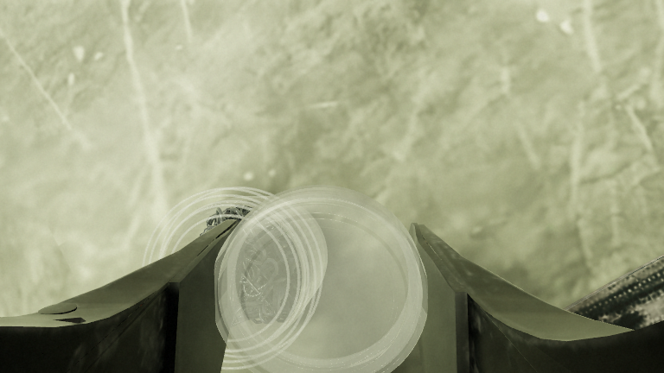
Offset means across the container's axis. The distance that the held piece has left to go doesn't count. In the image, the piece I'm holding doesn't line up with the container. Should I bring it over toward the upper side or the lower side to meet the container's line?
lower
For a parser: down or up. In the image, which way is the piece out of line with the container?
up
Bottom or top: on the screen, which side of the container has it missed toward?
top
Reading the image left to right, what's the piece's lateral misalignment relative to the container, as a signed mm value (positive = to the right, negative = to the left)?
+32.5 mm
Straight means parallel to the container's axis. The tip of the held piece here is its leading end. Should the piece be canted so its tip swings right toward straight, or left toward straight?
Right
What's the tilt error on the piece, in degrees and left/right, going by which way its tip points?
4° left
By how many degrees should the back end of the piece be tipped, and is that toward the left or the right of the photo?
4°, toward the left.
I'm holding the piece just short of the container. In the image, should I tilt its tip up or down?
Down
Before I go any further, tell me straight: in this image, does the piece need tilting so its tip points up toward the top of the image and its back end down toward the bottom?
No
